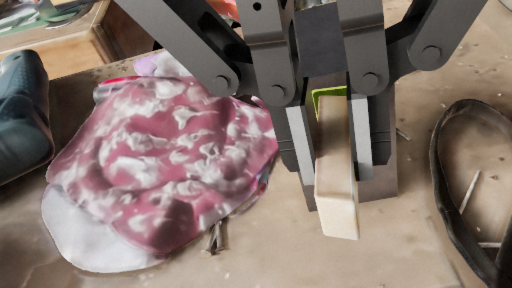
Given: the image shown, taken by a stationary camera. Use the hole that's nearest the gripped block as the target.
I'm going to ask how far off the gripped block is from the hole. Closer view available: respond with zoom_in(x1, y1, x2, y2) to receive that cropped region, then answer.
zoom_in(230, 58, 460, 288)
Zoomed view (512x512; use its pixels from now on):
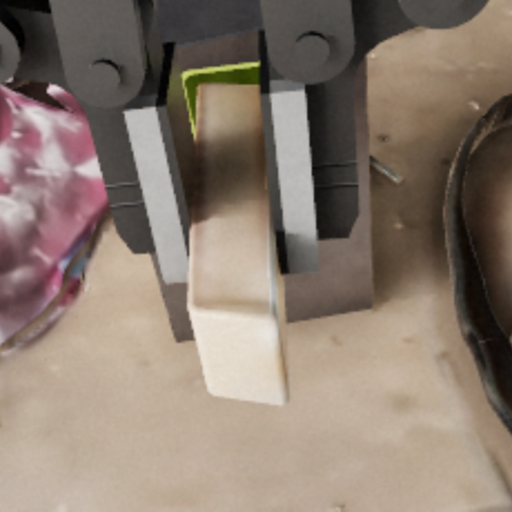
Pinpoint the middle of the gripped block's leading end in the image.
(237, 117)
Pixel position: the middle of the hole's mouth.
(239, 113)
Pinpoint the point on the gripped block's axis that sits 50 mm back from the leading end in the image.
(233, 286)
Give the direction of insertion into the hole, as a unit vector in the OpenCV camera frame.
[-0.04, -0.72, 0.69]
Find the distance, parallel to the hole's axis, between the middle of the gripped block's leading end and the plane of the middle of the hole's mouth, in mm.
3.2 mm
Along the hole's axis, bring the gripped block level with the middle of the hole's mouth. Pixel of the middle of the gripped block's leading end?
(235, 107)
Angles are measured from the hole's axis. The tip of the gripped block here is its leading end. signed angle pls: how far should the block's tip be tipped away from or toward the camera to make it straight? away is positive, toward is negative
-10°
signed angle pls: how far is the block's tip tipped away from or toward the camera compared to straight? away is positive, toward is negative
+10°
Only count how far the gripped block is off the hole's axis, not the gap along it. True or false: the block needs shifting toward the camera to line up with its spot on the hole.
False
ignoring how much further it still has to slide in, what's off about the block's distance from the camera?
it's too close
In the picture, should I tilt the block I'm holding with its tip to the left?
Yes
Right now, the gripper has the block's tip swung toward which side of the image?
Right
